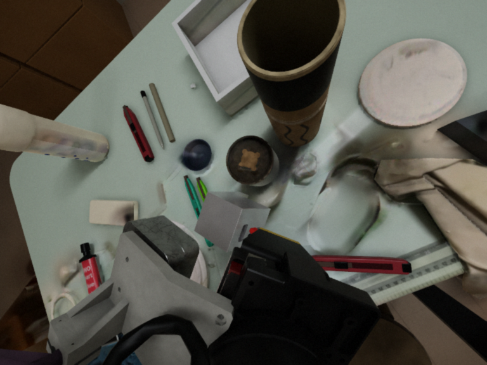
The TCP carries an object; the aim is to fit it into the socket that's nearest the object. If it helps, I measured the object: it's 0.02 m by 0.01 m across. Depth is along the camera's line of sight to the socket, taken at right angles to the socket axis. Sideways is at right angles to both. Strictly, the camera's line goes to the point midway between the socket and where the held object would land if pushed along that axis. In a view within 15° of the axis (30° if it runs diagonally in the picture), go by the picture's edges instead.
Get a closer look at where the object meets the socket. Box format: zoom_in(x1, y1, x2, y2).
zoom_in(190, 180, 290, 280)
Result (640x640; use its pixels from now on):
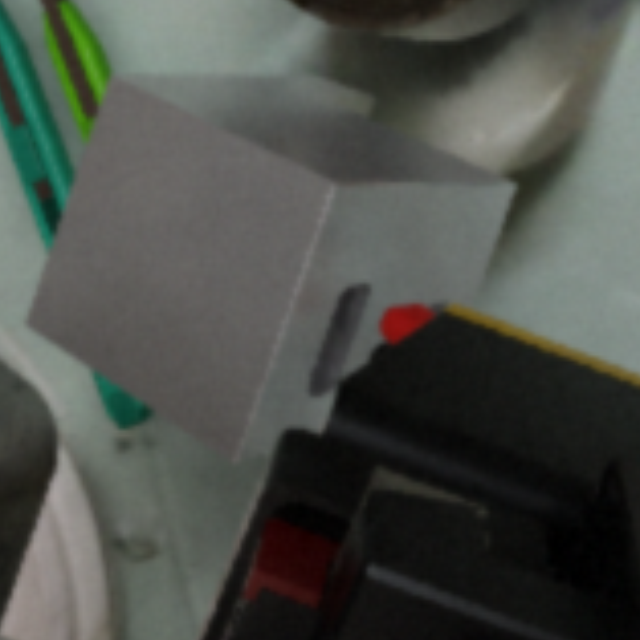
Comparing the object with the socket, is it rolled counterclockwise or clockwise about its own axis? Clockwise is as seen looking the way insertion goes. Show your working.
Across its leading end, its midline runs from (361, 396) to (402, 300)
Matched to the socket, that would run from (357, 396) to (406, 300)
So it's rolled about 6° counterclockwise
So: Counterclockwise
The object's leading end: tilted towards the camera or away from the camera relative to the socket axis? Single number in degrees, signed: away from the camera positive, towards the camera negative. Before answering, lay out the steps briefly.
If it were straight, the object would be seen about 67° from end-on
It's seen about 58° from end-on
Its rear end leans 67 - 58 = 9° towards the camera, so its leading end points away from the camera
So: 9
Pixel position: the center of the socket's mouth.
(338, 340)
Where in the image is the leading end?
(381, 348)
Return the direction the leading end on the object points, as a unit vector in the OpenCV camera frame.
[-0.62, -0.40, 0.67]
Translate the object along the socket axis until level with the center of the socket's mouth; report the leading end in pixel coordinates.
(341, 326)
